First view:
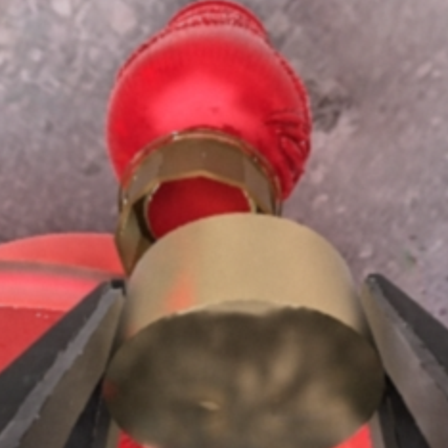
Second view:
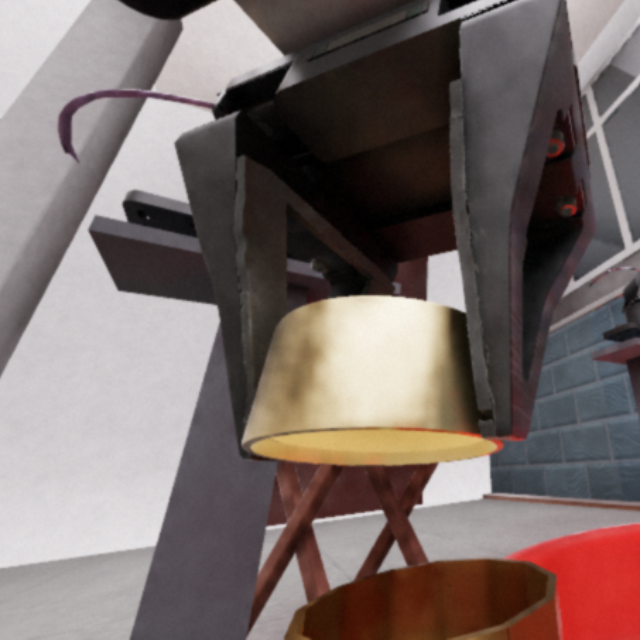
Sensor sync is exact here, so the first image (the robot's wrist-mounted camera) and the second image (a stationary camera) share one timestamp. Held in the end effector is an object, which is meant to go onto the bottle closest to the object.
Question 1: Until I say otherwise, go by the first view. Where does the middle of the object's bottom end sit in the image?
(241, 301)
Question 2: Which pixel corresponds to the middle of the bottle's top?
(197, 244)
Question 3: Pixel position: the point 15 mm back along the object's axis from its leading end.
(243, 363)
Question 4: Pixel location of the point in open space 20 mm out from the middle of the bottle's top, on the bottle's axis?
(191, 297)
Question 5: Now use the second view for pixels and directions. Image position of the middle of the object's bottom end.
(385, 452)
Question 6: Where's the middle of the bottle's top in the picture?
(432, 590)
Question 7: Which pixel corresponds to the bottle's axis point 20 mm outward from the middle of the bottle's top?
(433, 459)
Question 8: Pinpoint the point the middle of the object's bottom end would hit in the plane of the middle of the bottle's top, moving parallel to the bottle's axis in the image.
(376, 590)
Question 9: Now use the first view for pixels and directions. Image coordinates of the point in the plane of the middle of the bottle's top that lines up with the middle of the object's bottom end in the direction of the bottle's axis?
(238, 242)
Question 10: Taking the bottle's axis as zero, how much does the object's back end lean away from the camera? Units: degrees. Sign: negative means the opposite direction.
6
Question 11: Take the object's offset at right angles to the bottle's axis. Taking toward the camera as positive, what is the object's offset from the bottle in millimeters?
1.0 mm
